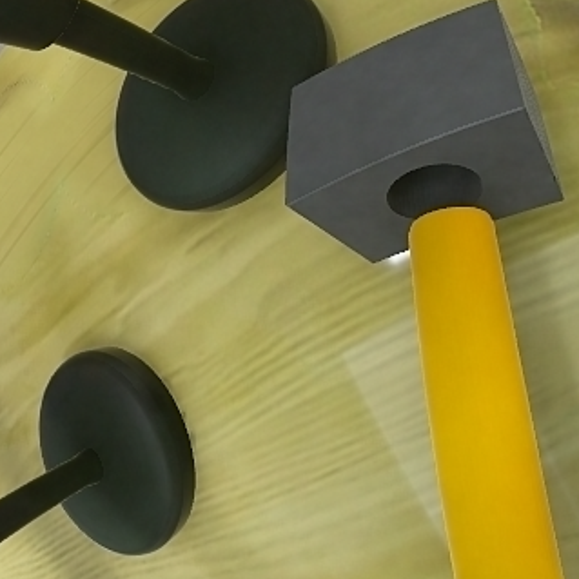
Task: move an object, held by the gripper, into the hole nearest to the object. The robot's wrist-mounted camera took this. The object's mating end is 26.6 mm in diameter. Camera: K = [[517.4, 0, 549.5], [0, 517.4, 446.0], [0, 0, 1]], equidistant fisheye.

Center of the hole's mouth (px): [435, 193]
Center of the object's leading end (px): [450, 221]
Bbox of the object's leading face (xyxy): [409, 203, 490, 237]
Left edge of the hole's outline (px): [387, 202]
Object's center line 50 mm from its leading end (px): [475, 391]
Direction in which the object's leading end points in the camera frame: [-0.17, -0.98, -0.06]
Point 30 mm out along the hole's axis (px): [448, 285]
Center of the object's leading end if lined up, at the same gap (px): [437, 213]

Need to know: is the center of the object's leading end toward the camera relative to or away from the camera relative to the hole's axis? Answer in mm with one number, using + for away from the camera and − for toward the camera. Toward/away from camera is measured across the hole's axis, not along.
5.5

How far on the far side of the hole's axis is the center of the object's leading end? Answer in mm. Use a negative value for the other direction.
5.5

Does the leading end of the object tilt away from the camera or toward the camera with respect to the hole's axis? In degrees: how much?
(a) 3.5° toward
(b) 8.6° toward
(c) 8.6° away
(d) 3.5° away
b

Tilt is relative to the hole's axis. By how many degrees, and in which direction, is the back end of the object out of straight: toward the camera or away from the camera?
8.6°, away from the camera
